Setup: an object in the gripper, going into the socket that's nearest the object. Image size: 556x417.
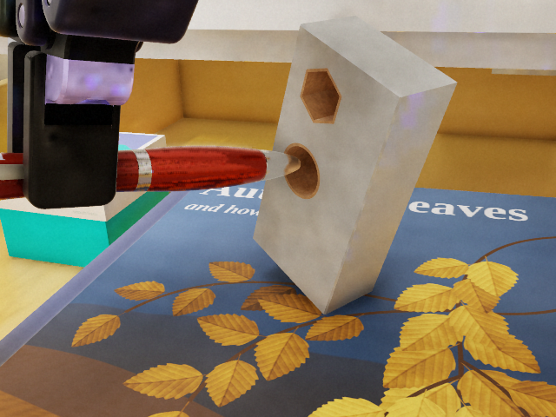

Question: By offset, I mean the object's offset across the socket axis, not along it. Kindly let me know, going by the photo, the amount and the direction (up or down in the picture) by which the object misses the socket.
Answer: Up, 2.6 mm
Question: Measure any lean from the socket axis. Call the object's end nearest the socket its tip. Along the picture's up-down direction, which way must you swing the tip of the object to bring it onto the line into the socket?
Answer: Upward
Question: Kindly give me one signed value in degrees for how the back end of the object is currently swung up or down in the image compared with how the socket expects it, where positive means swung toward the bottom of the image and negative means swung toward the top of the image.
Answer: -12°
